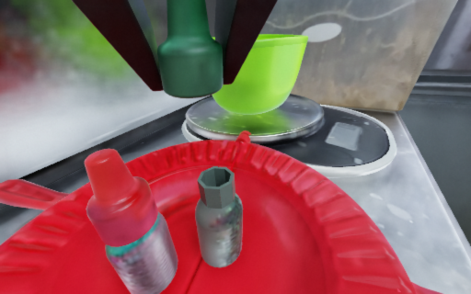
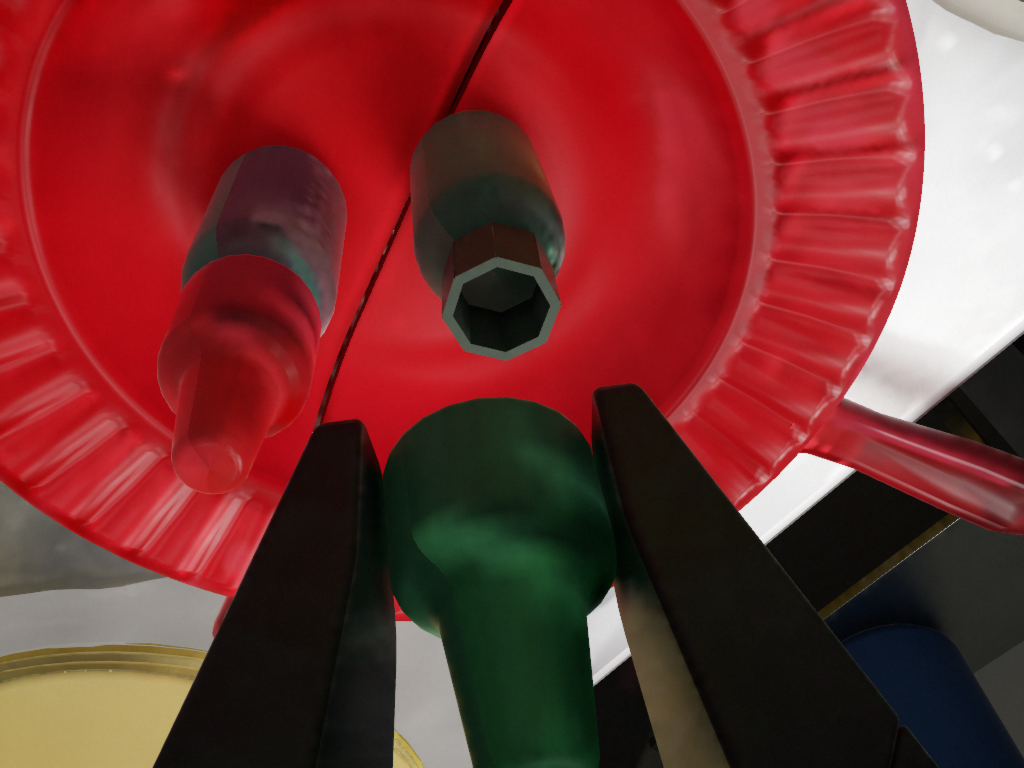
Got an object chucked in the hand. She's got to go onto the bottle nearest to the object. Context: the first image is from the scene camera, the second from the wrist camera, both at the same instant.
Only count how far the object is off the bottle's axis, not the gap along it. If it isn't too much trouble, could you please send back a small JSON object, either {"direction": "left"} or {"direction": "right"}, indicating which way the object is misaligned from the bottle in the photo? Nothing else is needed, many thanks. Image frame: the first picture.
{"direction": "left"}

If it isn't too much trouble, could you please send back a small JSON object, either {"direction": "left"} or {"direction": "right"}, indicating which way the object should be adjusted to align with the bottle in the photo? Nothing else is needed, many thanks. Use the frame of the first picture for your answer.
{"direction": "right"}

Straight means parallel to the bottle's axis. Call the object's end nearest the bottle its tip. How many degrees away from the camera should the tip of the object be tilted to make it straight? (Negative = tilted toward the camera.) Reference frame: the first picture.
-6°

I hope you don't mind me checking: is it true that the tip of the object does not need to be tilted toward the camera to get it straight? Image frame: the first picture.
No

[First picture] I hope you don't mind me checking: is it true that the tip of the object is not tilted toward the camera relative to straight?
Yes

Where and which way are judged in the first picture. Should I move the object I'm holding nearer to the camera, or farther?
I should move it nearer.

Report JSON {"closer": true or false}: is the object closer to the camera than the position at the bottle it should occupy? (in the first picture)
{"closer": false}
